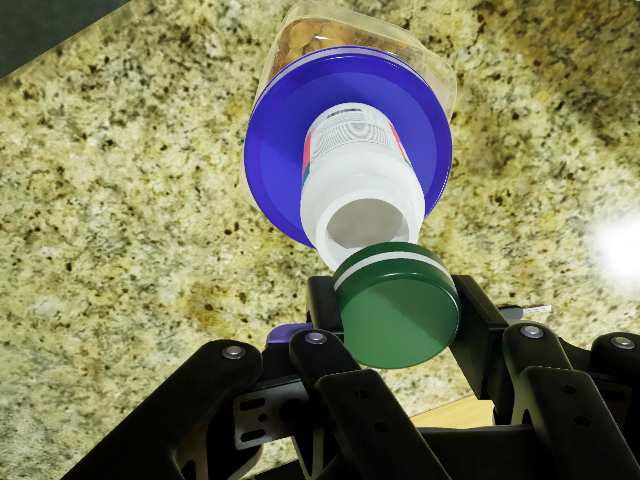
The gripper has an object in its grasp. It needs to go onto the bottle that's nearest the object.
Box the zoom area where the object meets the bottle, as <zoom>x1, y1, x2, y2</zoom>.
<zoom>260, 130, 520, 390</zoom>
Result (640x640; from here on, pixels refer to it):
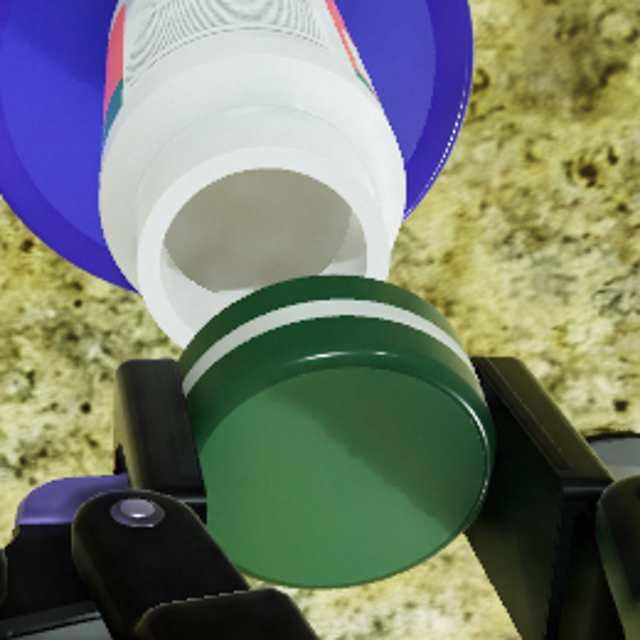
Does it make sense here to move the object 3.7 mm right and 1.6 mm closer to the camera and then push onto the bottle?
No. That move goes the wrong way. Swing the object's back end 6.8° closer to the camera, pivoting on its leading end. Shift the object 3.7 mm left and 1.6 mm closer to the camera. Then guide it straight on.
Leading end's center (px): (318, 400)
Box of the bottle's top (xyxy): [136, 145, 391, 371]
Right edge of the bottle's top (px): (389, 238)
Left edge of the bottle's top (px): (139, 288)
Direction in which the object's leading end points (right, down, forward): [-0.04, -0.56, 0.83]
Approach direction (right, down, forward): [-0.01, -0.46, 0.89]
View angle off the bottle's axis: 27.7°
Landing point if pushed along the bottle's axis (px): (289, 267)
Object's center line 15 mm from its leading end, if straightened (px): (334, 470)
